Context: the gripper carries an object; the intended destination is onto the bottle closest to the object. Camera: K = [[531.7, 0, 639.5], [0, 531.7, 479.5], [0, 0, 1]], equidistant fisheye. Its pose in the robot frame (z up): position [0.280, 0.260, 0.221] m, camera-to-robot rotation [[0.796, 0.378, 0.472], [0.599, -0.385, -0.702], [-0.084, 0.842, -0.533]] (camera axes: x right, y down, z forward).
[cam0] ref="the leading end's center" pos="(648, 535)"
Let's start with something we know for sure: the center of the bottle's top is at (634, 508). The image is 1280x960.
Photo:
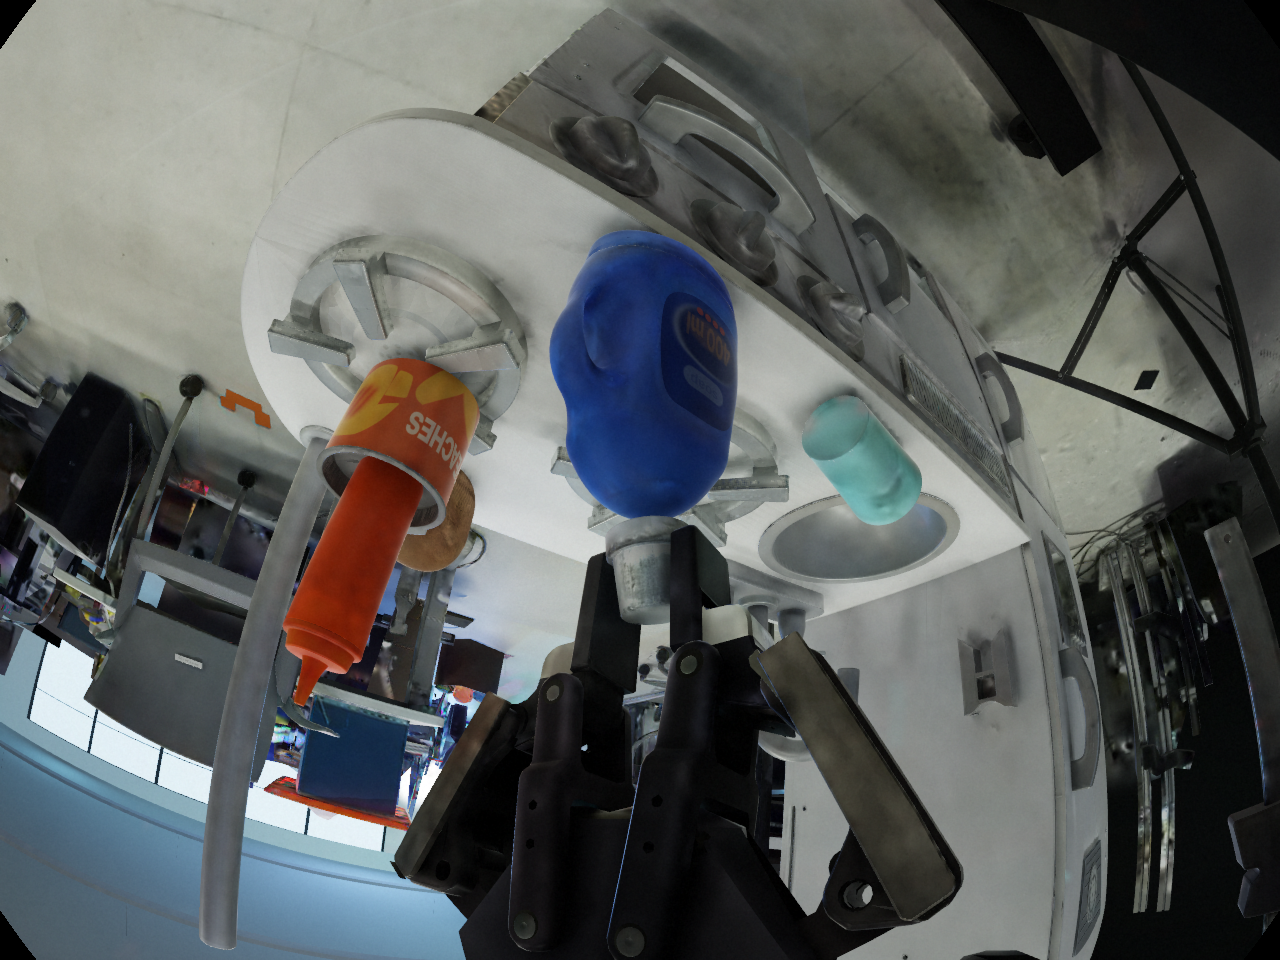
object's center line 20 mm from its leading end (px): (654, 600)
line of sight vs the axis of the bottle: 60.9°
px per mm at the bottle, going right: 3.4
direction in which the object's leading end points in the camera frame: [-0.07, -0.85, 0.53]
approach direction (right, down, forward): [0.08, -0.84, 0.53]
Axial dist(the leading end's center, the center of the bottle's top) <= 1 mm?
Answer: no
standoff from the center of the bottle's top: 7.0 mm
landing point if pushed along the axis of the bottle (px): (650, 514)
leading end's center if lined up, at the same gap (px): (631, 529)
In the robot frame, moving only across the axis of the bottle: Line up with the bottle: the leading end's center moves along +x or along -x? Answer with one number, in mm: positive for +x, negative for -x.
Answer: -5.8
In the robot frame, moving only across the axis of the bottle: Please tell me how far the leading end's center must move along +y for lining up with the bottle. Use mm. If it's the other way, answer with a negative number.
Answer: -0.5
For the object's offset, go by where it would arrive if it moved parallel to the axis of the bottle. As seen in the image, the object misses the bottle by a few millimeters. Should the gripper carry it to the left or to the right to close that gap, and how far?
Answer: To the left, 5.0 mm
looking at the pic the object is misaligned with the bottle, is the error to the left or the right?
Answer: to the right
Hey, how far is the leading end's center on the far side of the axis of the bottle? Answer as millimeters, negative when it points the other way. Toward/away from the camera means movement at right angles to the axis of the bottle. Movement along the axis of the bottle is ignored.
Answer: 2.9
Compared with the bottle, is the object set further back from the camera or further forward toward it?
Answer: Further back
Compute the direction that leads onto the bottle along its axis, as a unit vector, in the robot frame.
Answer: [0.00, 0.00, -1.00]
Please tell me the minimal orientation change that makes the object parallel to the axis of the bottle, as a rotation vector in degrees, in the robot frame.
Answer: [5, -7, 0]
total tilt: 8.7°
